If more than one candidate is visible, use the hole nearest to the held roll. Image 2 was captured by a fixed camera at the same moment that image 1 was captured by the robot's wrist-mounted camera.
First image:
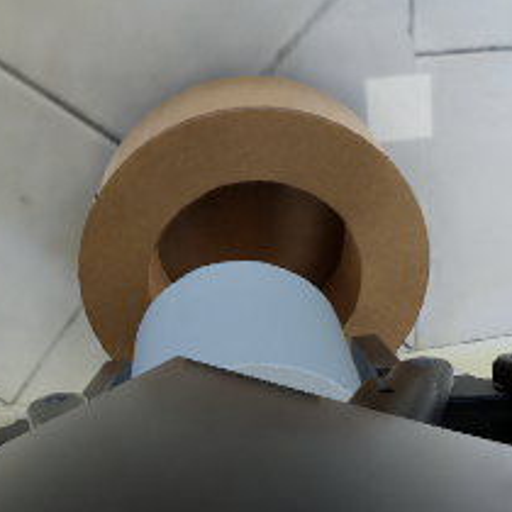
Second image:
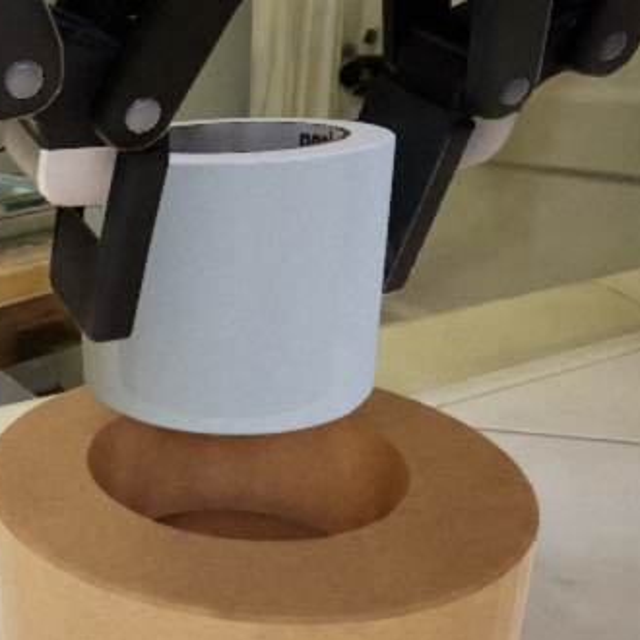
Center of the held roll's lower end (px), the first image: (239, 355)
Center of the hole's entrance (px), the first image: (256, 282)
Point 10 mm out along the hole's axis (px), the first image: (258, 300)
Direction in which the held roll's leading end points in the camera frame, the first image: [-0.11, -0.47, 0.87]
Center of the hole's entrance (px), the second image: (241, 456)
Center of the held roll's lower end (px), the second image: (223, 373)
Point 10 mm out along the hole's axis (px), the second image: (243, 407)
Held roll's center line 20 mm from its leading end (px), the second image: (225, 279)
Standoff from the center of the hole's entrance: 9.9 mm
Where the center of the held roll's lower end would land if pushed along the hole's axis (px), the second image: (222, 417)
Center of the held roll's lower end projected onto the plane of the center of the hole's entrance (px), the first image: (238, 335)
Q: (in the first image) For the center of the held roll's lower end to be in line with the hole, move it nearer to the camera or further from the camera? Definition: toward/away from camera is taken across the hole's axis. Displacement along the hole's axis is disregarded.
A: Nearer
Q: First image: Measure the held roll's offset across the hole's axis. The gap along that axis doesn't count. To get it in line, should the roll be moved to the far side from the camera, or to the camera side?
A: To the camera side, 16.5 mm.
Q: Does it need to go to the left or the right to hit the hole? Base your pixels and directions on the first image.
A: right
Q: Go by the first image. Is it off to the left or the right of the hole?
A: left
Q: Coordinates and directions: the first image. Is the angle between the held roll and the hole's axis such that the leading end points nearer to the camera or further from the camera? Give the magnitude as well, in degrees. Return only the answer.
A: Further, 1 degree
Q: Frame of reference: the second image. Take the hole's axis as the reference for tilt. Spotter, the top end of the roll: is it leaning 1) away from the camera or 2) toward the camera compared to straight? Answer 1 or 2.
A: 2
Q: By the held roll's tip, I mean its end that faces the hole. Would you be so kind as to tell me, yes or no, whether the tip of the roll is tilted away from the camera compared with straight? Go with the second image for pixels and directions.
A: Yes
